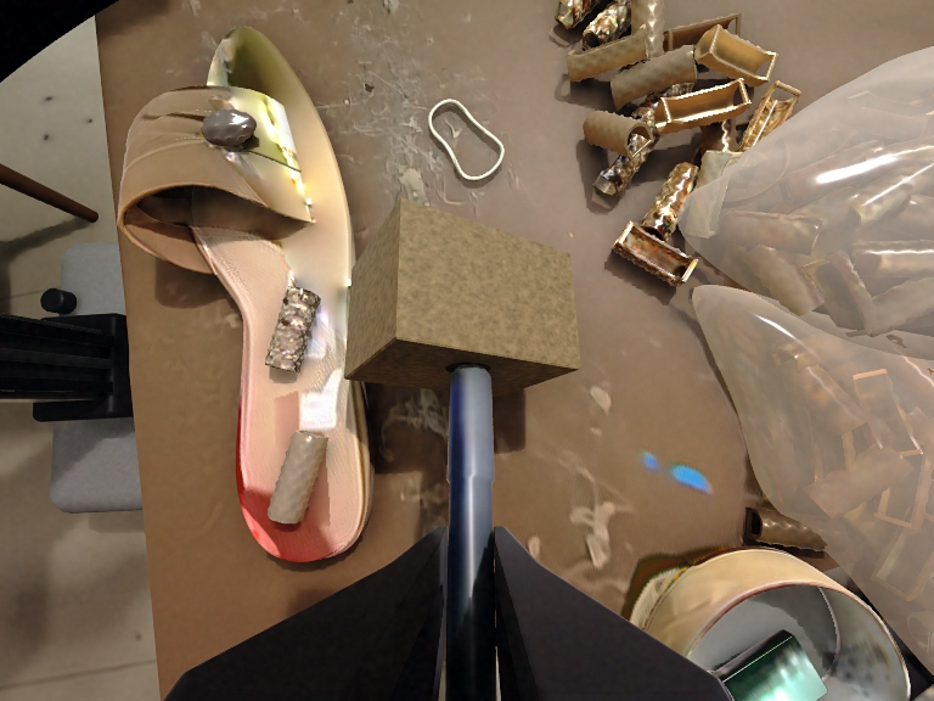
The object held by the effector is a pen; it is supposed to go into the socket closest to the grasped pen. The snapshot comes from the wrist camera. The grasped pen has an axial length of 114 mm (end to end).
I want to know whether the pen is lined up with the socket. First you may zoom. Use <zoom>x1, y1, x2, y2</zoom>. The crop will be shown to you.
<zoom>380, 280, 610, 510</zoom>
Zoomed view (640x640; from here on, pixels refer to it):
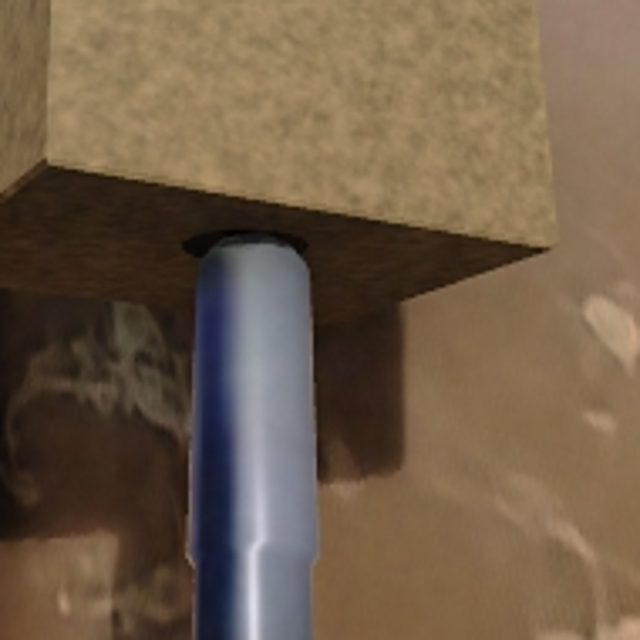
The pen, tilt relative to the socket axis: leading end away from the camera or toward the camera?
Away
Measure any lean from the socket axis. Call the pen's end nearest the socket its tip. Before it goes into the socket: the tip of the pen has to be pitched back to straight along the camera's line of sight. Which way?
Toward the lens
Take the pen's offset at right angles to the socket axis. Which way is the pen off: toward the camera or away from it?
Toward the camera, 2.9 mm.
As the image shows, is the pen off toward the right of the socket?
Yes
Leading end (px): (253, 254)
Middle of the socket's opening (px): (244, 247)
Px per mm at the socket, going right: 8.5
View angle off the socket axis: 74°
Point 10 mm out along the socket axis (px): (246, 331)
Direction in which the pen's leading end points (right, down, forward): [0.00, -0.85, 0.52]
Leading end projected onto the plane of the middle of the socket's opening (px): (252, 240)
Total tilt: 13°
